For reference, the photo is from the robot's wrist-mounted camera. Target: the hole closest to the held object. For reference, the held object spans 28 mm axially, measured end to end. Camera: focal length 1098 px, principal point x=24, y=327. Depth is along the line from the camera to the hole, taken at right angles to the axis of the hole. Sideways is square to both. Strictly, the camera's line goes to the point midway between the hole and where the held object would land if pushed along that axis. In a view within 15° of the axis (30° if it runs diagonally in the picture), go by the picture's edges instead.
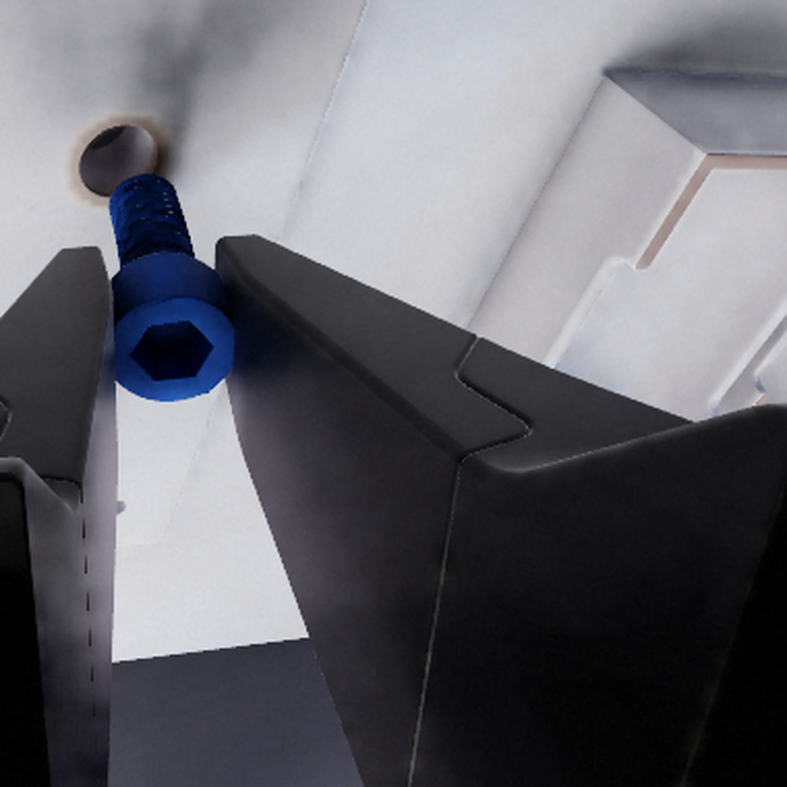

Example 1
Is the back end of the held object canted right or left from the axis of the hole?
Left
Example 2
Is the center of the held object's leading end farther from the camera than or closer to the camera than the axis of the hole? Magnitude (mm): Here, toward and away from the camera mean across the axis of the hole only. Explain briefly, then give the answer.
Leading end at x=143, y=202, hole at x=118, y=162
Gap along the axis ≈ 2.2 mm
Pushed straight in, it lands at x=137, y=192
Its miss has a component of 35.2 px farther from the camera
Scale that way ≈ 6.87 px/mm
Offset = 35.2 / 6.87 = 5.1 mm
Answer: 5.1 mm farther
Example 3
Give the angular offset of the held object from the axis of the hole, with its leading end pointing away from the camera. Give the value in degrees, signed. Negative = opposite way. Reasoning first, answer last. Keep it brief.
Leading end at x=143, y=202
20 mm back along its center line: x=162, y=302
If it were straight, that would be at x=204, y=315
The difference has a component of 26.8 px closer to the camera
At about 6.95 px/mm, that's 26.8 / 6.95 = 3.9 mm
Its back end leans asin(3.9 / 20) = 11° that way, so its leading end points farther from the camera
Answer: +11
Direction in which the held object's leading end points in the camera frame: [-0.01, -0.59, 0.81]
